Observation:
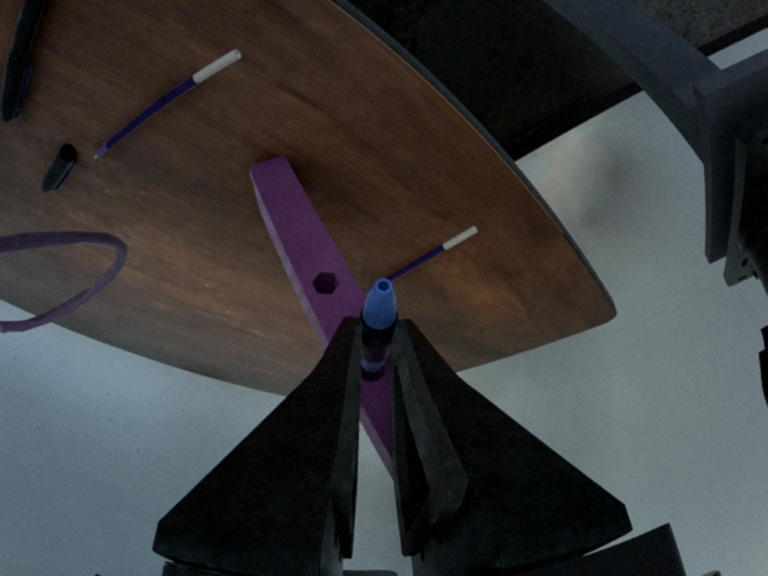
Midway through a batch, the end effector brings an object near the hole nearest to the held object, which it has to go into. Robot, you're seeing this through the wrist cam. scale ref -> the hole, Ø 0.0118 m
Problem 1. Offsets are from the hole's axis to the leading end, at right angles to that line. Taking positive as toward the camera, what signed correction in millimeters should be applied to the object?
+2 mm
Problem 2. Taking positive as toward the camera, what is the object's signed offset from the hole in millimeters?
-2 mm
